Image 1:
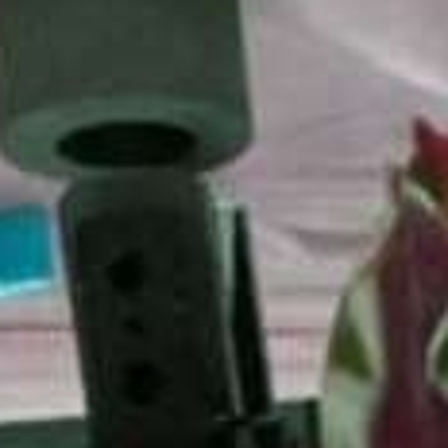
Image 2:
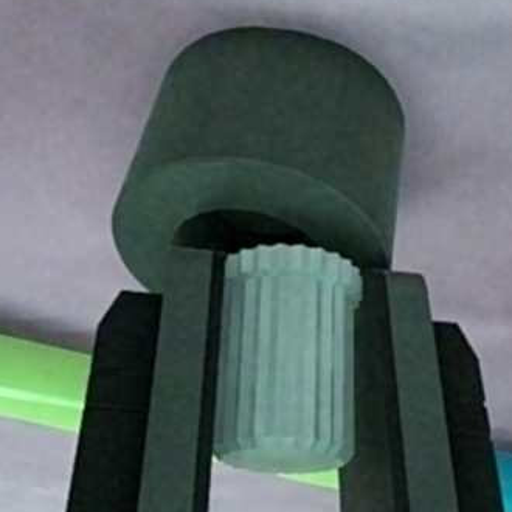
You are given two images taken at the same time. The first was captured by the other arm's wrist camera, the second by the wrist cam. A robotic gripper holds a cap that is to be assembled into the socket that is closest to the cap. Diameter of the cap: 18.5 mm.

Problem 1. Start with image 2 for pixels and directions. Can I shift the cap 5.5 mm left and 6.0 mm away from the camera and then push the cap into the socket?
No. Tilt the cap's tail end 8.9 deg left and 9.7 deg toward the camera, pivoting on its leading end. Then make that move, and slide it straight in.
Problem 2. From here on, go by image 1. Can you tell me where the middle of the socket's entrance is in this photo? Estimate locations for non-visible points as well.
(128, 145)
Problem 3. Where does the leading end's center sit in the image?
(180, 185)
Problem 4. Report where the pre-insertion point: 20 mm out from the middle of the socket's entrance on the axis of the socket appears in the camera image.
(140, 272)
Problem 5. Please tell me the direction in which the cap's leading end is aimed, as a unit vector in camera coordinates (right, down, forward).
[0.03, -1.00, -0.05]
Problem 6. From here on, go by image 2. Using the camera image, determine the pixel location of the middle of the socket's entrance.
(248, 262)
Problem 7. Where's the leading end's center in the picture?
(287, 278)
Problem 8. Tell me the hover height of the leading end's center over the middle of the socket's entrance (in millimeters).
5.5 mm
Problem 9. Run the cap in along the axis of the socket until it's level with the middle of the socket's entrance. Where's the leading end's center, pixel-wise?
(294, 244)
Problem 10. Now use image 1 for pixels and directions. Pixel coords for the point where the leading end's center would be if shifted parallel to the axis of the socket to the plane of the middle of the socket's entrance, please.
(177, 151)
